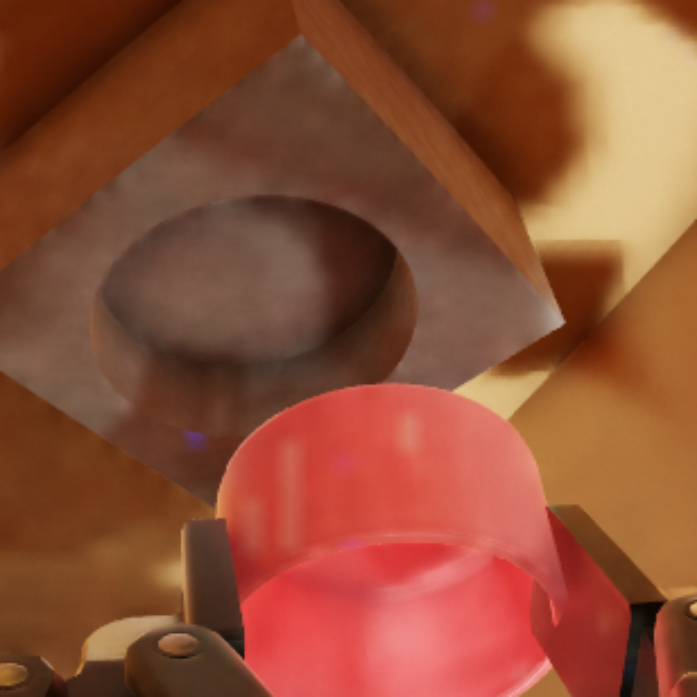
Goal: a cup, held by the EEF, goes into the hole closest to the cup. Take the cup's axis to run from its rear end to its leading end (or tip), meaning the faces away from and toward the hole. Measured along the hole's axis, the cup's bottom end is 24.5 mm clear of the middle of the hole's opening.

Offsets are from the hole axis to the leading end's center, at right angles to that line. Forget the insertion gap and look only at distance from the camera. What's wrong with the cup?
Too far from the camera.

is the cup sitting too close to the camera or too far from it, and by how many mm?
too far from the camera, 17.7 mm

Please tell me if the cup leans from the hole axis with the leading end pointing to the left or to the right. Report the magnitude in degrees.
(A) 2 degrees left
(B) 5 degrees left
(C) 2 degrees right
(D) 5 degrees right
D

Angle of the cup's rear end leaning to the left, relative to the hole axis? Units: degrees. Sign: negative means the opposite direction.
5

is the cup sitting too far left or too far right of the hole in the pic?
too far right

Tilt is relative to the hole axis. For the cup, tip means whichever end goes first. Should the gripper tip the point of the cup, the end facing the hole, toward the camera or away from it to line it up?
Toward the camera
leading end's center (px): (378, 490)
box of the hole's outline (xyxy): [89, 194, 416, 436]
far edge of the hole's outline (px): (278, 433)
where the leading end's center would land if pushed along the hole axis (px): (355, 383)
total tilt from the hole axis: 6 degrees
